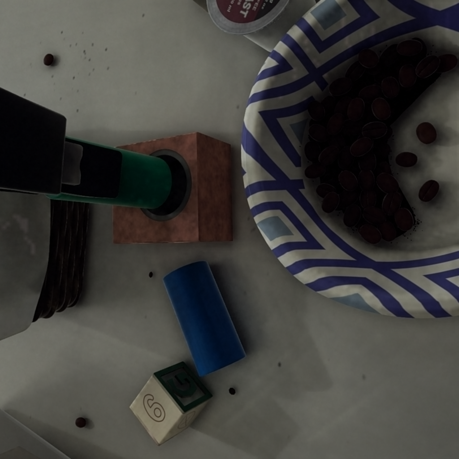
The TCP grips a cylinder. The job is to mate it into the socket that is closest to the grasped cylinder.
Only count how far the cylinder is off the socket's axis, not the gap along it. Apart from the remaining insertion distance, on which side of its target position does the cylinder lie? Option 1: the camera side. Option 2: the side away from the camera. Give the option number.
2

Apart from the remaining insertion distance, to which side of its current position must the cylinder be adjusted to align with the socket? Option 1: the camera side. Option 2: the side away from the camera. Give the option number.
1

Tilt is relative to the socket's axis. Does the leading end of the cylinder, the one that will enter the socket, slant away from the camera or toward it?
toward

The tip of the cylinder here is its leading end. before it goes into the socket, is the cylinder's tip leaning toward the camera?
yes

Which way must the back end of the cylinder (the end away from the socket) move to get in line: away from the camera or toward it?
Toward it
